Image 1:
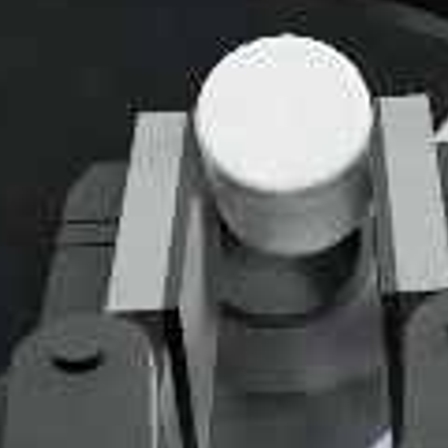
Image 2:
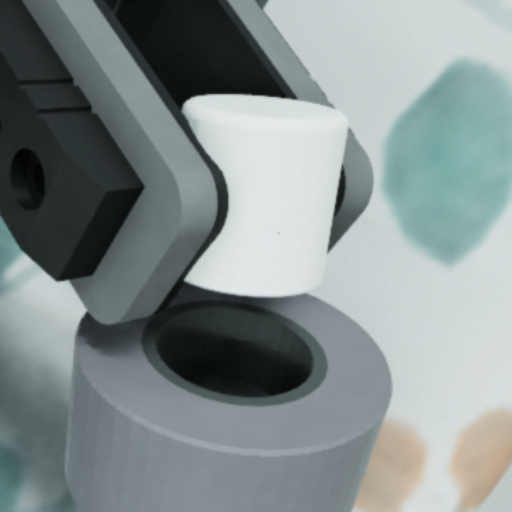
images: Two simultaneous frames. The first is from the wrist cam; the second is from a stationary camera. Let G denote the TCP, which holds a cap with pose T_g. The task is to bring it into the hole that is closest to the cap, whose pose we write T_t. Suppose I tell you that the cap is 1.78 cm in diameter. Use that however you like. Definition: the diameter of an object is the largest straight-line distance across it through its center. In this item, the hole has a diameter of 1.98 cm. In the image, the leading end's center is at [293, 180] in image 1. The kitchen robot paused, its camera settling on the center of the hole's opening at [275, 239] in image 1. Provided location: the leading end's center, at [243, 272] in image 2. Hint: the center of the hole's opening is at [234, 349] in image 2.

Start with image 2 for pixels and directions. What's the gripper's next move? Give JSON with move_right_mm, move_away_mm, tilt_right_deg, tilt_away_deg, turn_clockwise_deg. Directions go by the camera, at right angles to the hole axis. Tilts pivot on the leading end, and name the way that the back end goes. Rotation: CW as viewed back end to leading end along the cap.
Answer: {"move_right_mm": 0.8, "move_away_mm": 1.6, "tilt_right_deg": 4, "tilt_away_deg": -11, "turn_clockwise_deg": 0}

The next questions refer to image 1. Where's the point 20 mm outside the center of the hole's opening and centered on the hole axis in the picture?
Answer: [280, 139]

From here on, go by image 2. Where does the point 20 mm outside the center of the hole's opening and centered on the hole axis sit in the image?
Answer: [266, 199]

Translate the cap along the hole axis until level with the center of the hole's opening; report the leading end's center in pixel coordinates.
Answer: [226, 355]

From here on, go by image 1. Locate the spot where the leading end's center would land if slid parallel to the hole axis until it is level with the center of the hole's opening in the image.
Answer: [290, 235]

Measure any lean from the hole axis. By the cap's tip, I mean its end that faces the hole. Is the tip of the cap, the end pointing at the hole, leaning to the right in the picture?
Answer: Yes

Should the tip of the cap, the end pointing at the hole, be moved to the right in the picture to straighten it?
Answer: No

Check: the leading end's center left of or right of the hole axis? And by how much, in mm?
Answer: 1.7 mm right

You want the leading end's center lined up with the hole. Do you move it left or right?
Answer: Left
